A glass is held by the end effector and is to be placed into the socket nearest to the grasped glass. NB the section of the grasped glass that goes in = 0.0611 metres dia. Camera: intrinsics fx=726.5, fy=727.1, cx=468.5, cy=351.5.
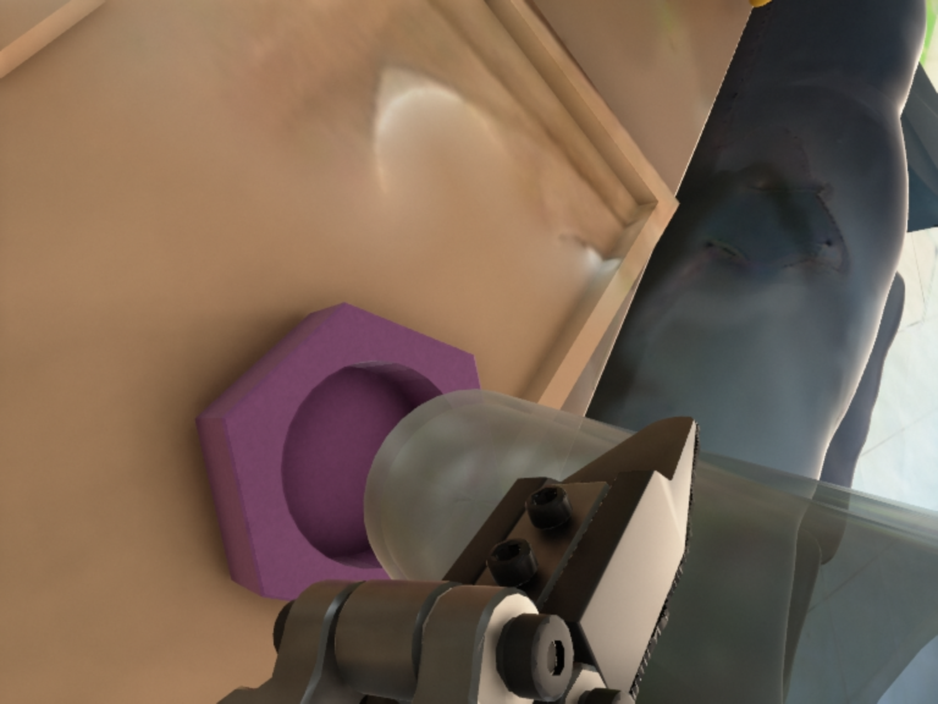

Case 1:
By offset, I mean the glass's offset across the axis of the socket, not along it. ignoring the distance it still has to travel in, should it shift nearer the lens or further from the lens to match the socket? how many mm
nearer the lens, 8.6 mm
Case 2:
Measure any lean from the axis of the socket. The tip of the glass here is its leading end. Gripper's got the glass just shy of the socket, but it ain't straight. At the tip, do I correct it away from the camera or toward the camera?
Toward
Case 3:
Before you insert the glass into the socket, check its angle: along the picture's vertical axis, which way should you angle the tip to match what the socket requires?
Down
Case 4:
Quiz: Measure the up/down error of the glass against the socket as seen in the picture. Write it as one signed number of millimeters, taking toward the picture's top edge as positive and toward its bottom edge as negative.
-6.6 mm
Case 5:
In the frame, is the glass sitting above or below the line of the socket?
Below
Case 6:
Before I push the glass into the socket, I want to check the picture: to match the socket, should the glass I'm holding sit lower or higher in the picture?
higher
